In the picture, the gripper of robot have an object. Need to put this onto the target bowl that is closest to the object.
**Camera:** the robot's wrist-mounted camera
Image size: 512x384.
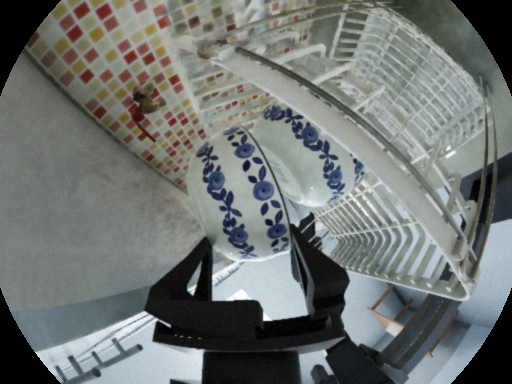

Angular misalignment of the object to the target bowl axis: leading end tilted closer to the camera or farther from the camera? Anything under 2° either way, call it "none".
Farther
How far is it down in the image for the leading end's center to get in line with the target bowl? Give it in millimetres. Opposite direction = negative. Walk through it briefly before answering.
Leading end at (258,189), target bowl at (276,174)
Gap along the axis ≈ 28.1 mm
Pushed straight on, it lands at (277,174)
Its miss has a component of 0.5 px down in the image
Scale that way ≈ 0.86 px/mm
Offset = 0.5 / 0.86 = 0.6 mm
So: -0.6
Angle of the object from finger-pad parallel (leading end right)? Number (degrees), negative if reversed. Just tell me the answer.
+70
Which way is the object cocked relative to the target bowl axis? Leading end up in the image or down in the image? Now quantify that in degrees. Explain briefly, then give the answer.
Leading end at (258,189)
50 mm back along its center line: (217,206)
If it were straight, that would be at (224,218)
The difference has a component of 13.1 px up in the image
At about 0.9 px/mm, that's 13.1 / 0.9 = 14.6 mm
Its tail end leans asin(14.6 / 50) = 17° that way, so its leading end points down in the image
So: 17° down
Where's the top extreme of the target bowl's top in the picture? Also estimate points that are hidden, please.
(252,145)
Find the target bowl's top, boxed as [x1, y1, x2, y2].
[252, 142, 304, 204]
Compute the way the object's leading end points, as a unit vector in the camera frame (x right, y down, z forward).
[0.91, -0.37, 0.18]
